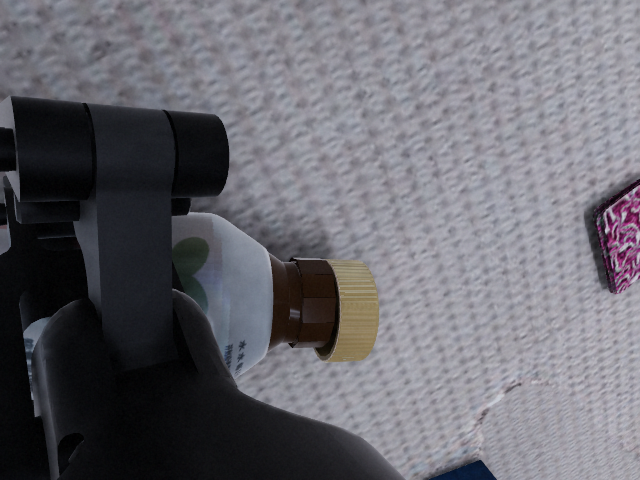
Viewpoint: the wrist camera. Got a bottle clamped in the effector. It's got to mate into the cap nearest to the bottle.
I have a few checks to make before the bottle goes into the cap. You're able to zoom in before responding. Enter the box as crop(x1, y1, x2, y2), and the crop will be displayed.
crop(160, 190, 400, 430)
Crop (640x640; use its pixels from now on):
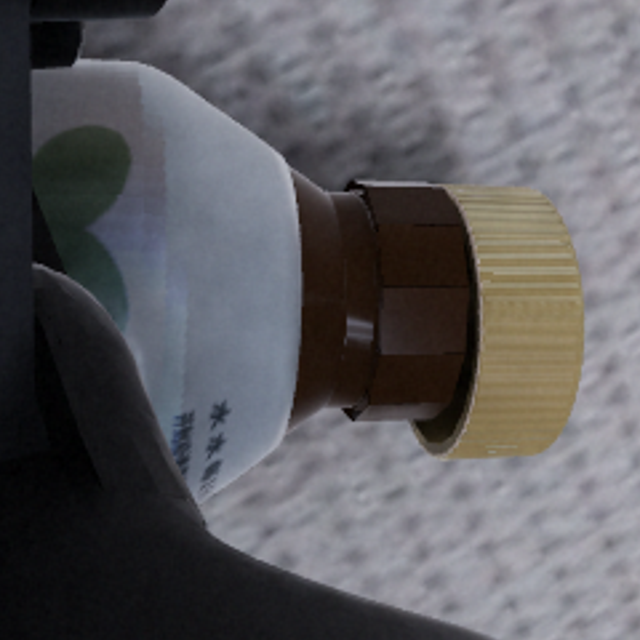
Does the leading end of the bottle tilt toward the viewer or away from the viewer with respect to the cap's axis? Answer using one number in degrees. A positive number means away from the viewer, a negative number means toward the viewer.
-1
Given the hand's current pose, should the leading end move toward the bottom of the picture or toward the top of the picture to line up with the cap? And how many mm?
3 mm down
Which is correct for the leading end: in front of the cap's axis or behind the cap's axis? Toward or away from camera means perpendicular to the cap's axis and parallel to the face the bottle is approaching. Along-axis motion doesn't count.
in front
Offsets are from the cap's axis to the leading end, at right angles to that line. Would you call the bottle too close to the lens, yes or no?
Yes
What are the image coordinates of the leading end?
[429, 298]
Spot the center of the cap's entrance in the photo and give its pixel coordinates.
[432, 319]
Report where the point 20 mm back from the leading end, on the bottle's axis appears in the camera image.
[287, 298]
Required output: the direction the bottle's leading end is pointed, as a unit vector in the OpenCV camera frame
[0.95, 0.04, 0.30]
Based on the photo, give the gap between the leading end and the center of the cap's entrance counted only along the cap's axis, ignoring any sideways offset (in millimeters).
1
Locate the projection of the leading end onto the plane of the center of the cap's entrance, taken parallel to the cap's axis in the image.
[436, 298]
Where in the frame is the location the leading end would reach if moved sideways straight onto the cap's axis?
[425, 319]
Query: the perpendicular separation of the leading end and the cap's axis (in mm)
3
